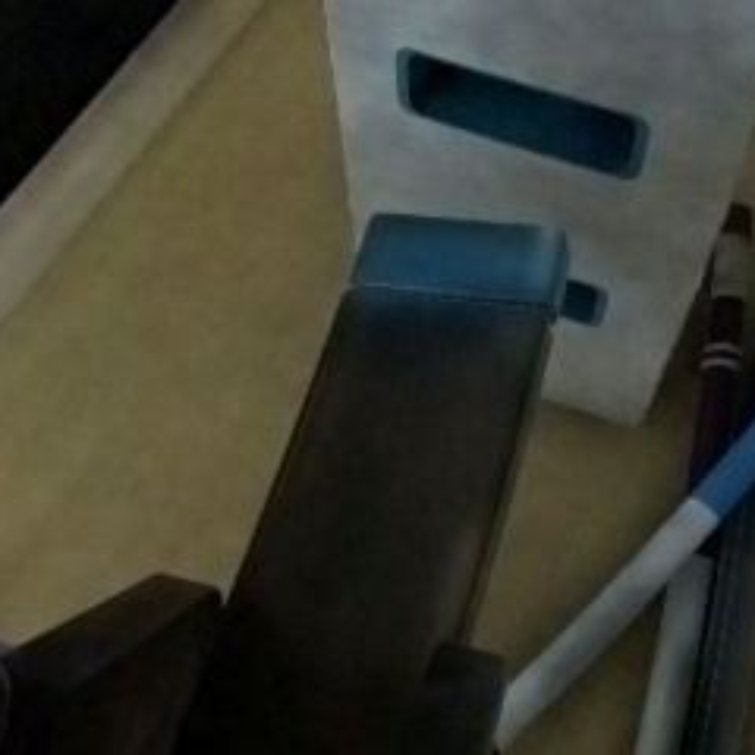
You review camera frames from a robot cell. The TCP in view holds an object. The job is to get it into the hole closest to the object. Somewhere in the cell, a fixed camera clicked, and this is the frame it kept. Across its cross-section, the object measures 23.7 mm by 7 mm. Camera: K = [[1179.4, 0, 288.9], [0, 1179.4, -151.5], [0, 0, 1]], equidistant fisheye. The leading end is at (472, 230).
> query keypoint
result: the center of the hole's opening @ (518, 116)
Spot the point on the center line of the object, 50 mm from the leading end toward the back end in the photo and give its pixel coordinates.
(339, 644)
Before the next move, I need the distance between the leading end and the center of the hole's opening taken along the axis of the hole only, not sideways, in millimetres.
16.9 mm
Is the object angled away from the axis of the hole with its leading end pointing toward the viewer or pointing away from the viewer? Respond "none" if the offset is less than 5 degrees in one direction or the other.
none
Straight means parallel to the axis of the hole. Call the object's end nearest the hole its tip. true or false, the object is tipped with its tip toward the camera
false
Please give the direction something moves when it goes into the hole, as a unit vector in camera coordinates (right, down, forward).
[0.45, -0.63, 0.63]
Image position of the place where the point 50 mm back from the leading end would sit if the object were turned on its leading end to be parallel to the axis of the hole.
(276, 623)
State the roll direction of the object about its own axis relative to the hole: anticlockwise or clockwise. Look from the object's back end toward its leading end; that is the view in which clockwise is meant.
Anticlockwise
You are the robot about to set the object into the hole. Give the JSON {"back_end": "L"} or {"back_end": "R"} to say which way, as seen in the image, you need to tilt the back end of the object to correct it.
{"back_end": "L"}
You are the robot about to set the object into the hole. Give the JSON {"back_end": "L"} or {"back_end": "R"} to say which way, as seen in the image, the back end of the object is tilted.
{"back_end": "R"}
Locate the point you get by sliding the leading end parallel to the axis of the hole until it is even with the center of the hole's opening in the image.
(521, 119)
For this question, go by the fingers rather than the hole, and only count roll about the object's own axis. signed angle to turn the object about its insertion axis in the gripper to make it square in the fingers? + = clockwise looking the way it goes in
+12°
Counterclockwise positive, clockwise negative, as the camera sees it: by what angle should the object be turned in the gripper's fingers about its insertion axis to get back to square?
-12°
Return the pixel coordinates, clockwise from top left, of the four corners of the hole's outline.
(406, 50), (639, 119), (626, 178), (409, 111)
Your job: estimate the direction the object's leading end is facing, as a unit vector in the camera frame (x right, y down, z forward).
[0.32, -0.64, 0.70]
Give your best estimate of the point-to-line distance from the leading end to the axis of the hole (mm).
0.7 mm
